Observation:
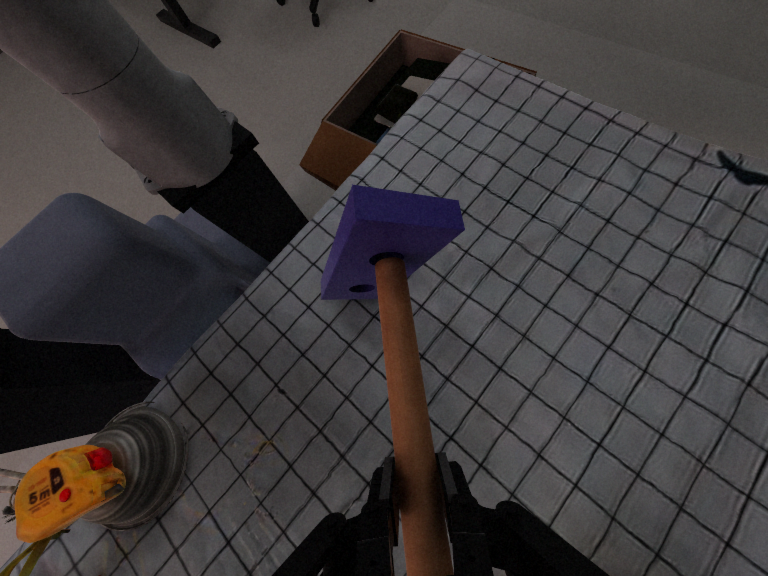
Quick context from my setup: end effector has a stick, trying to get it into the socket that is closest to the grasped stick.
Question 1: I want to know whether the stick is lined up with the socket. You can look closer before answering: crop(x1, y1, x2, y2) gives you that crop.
crop(280, 190, 460, 370)
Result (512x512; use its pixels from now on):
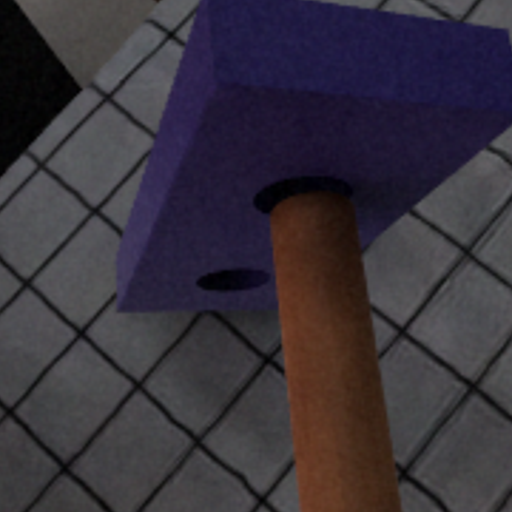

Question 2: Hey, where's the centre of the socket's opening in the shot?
(303, 197)

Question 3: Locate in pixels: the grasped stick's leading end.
(311, 211)

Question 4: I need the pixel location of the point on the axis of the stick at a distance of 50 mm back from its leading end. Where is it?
(334, 380)

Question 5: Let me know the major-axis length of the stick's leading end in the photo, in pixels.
85 px

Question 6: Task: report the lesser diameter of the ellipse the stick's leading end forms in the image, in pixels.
41 px

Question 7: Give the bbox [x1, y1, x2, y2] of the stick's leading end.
[269, 189, 354, 231]

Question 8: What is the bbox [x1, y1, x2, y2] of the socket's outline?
[253, 175, 352, 217]

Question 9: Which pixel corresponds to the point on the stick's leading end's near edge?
(309, 189)

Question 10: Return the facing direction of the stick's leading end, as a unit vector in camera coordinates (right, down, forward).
[-0.11, -0.91, 0.39]

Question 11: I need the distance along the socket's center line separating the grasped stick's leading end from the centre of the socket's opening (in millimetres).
4 mm

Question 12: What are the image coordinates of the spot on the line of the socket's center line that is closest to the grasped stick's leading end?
(304, 211)

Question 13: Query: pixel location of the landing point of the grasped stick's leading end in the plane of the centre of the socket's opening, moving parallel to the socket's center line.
(310, 197)

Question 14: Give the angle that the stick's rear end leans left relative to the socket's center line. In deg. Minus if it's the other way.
0

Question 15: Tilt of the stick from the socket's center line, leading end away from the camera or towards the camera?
away

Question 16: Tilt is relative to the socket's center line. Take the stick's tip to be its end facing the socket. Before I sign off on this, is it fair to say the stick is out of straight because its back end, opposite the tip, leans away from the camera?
No

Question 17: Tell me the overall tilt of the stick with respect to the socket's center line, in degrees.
6 degrees
